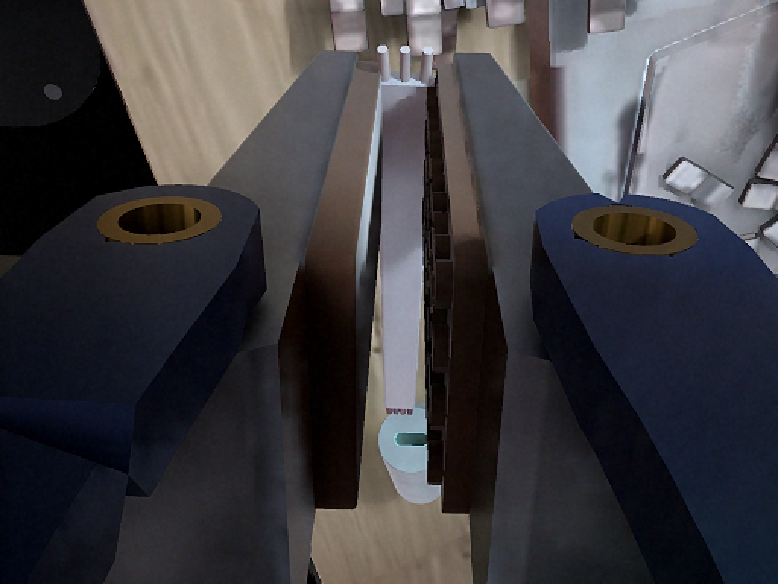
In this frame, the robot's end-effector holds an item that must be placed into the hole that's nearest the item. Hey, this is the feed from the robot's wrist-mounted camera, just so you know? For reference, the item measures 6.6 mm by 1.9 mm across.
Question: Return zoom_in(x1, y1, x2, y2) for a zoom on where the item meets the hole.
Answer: zoom_in(330, 330, 490, 490)
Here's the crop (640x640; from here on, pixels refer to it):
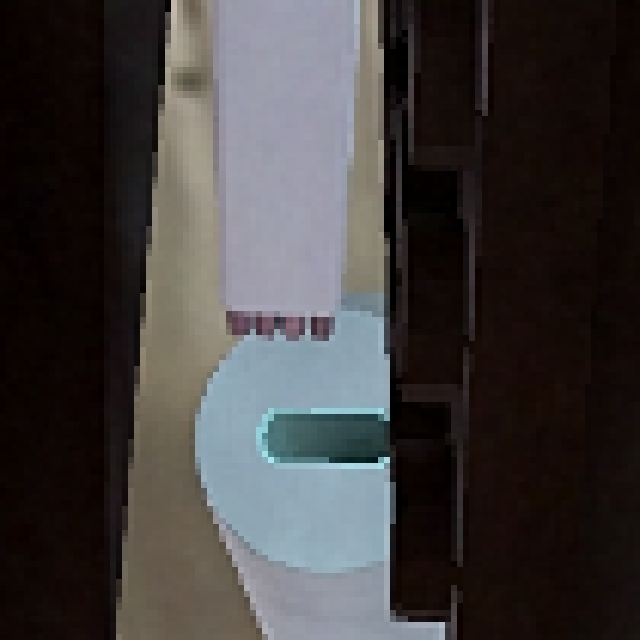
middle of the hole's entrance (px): (328, 437)
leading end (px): (280, 328)
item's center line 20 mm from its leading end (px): (282, 190)
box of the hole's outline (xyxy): [263, 411, 393, 463]

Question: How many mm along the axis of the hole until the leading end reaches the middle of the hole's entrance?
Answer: Unclear when looking along the axis: about 3 to 25 mm. A side view would help.
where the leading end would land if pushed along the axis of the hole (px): (298, 400)
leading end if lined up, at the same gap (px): (312, 368)

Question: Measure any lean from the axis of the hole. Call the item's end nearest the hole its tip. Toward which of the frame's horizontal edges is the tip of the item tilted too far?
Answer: Toward the bottom edge

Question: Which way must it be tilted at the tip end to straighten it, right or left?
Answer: right

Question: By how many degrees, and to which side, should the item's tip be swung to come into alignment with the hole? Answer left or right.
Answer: 4 degrees, right

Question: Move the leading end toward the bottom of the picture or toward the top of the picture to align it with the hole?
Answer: down

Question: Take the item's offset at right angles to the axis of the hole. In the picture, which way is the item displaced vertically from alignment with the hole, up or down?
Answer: Up
